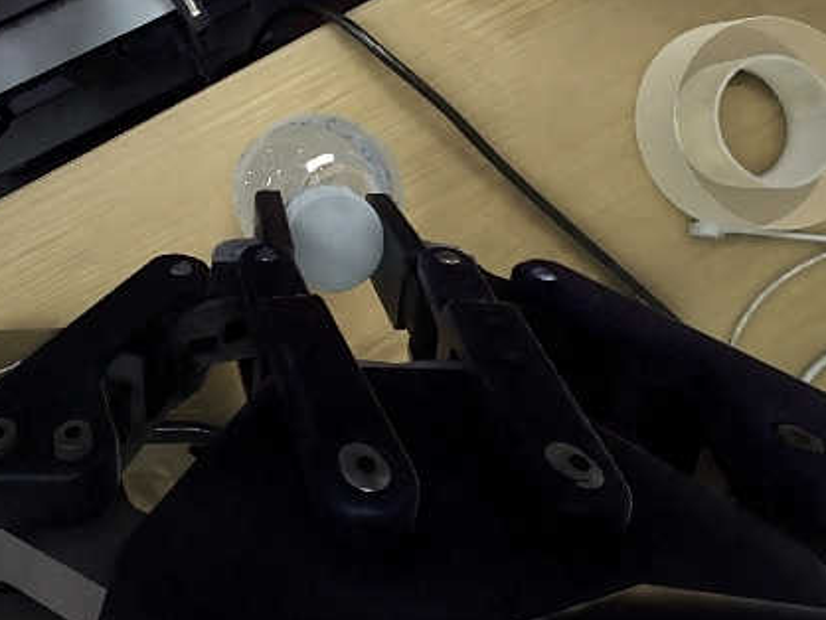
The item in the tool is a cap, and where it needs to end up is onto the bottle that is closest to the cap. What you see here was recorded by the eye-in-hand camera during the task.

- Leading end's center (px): (325, 233)
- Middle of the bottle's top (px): (345, 203)
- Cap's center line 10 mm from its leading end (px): (332, 240)
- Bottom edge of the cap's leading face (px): (325, 283)
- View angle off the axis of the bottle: 13°
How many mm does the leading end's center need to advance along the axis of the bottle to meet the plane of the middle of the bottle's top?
Hard to tell when looking along the axis: roughly 0 to 12 mm. A look from the side would settle it.
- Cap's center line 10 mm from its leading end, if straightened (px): (332, 237)
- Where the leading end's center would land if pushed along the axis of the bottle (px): (320, 229)
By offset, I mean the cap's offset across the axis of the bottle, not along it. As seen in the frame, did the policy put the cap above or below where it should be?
Below
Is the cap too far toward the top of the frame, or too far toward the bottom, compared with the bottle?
Too far toward the bottom
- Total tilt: 4°
